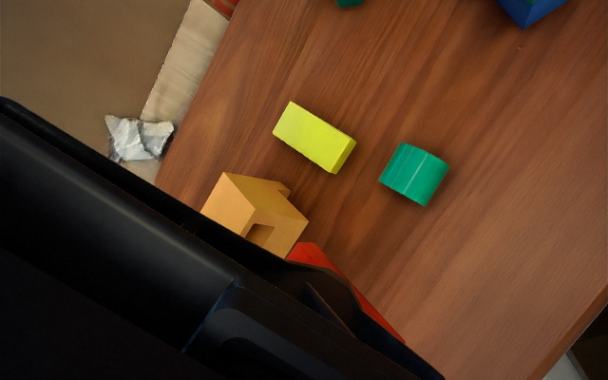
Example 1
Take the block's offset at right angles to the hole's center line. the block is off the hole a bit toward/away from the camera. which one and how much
toward, 8.6 mm
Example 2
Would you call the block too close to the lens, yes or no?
Yes
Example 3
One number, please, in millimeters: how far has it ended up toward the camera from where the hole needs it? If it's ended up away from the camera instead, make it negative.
+8.6 mm
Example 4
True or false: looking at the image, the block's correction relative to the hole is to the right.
False
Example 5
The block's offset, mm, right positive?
11.2 mm
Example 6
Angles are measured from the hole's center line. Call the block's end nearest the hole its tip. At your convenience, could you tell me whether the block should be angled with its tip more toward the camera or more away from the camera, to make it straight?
Away
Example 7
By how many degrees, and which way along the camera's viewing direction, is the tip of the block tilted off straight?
6° toward the camera
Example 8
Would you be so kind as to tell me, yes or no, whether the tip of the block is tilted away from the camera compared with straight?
No
